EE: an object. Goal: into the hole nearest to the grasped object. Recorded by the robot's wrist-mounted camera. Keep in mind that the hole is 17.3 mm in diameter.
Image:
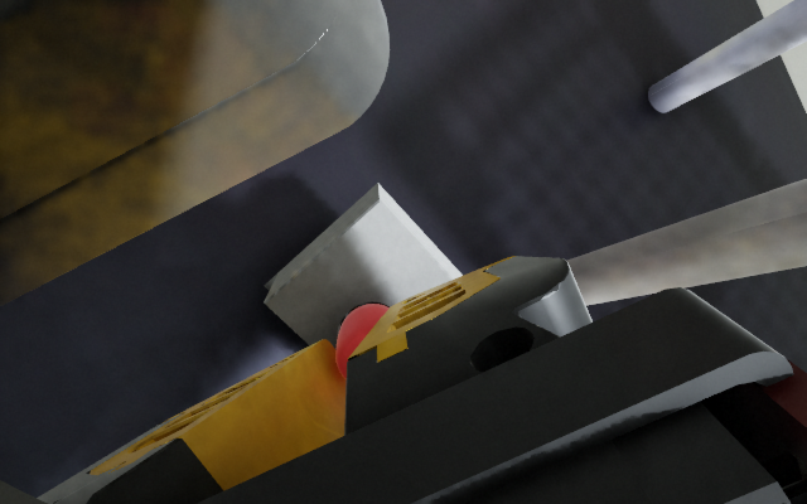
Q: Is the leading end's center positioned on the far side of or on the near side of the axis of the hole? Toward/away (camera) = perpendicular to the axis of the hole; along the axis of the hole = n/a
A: Near side
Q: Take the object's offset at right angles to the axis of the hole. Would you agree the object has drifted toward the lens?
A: Yes
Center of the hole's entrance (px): (372, 334)
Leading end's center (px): (373, 335)
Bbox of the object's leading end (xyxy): [339, 303, 407, 366]
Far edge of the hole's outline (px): (372, 365)
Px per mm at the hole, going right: 3.9
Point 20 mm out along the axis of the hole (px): (372, 372)
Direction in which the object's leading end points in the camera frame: [-0.01, -0.23, 0.97]
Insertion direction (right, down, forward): [-0.06, -0.29, 0.96]
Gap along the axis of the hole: 10 mm
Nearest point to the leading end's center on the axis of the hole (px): (372, 352)
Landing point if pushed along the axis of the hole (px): (373, 318)
